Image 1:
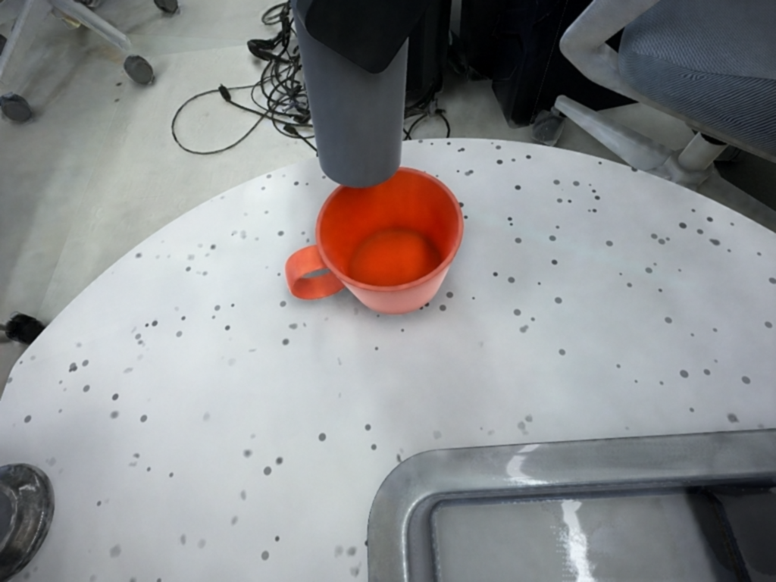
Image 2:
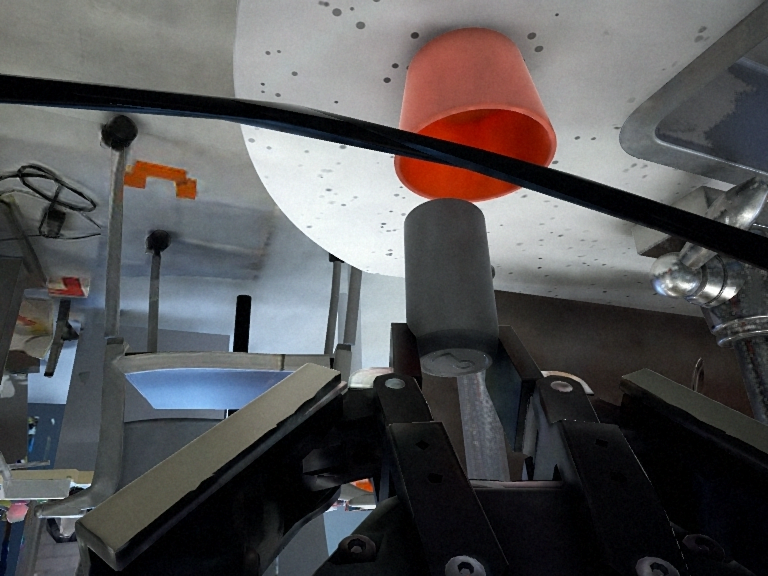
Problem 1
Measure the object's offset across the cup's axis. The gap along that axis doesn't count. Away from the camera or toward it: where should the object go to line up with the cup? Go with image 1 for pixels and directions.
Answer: Toward it
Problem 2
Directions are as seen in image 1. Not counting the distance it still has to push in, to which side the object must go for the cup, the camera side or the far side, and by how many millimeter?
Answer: To the camera side, 11 mm.
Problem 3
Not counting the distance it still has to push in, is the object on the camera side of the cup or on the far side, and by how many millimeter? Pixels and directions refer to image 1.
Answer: On the far side, 11 mm.
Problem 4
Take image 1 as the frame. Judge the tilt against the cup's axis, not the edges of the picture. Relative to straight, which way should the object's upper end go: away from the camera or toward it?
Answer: Its upper end should go toward the camera.
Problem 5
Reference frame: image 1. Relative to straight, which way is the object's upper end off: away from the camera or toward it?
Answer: Its upper end is off away from the camera.
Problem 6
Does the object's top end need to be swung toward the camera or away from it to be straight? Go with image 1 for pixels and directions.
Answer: The top end needs to be swung toward the camera.
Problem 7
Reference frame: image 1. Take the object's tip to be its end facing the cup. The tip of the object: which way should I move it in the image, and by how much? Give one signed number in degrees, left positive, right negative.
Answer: -7°
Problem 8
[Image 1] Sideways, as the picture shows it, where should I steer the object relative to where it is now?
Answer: Further right
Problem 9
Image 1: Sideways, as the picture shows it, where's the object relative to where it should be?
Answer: Too far left
